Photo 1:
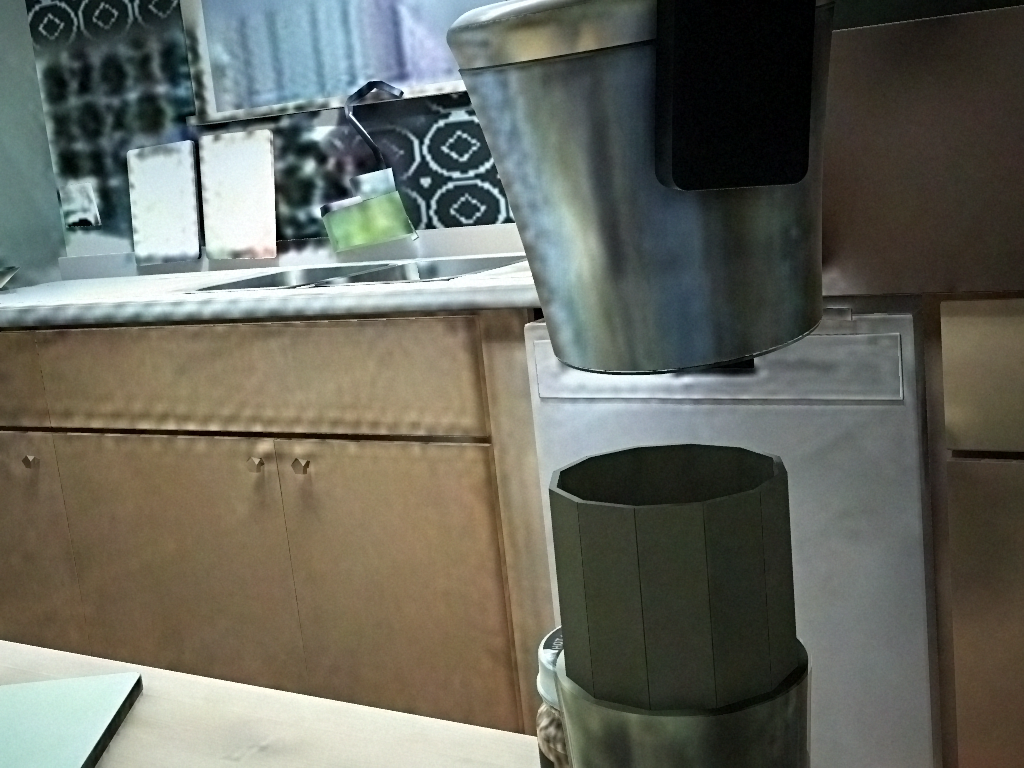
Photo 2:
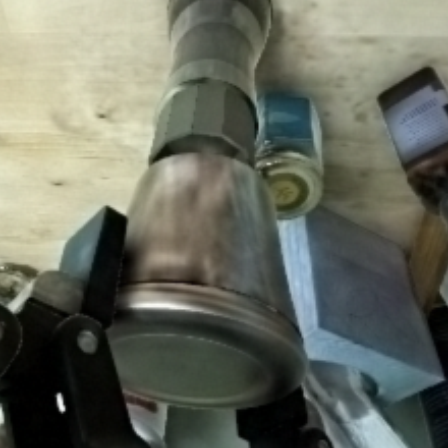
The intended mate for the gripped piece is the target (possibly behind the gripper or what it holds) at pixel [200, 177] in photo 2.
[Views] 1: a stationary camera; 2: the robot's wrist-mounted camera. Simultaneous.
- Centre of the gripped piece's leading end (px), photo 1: [685, 332]
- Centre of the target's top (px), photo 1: [666, 472]
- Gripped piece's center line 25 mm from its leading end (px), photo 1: [666, 195]
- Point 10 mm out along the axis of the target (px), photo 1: [662, 418]
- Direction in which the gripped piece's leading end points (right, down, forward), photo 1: [0.18, 0.94, 0.28]
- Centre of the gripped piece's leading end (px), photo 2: [203, 204]
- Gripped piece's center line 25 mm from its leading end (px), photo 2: [196, 263]
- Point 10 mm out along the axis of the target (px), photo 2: [198, 193]
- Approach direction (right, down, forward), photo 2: [0.12, -0.71, 0.69]
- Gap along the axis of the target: 24.3 mm
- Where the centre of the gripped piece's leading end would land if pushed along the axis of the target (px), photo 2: [207, 162]
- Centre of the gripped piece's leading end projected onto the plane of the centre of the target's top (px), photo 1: [694, 462]
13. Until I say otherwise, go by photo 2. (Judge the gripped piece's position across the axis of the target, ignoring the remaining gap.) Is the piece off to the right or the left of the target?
It's off to the right.
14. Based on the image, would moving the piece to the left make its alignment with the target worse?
No
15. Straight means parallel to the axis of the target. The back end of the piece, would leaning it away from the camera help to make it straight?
No
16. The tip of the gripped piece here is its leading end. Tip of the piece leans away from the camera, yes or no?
No
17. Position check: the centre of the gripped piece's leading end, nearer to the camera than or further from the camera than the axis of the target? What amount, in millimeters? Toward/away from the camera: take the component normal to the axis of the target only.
7.3 mm nearer
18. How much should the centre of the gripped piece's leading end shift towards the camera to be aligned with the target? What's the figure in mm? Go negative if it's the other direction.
-7.3
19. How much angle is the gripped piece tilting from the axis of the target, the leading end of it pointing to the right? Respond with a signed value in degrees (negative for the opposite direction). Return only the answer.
1
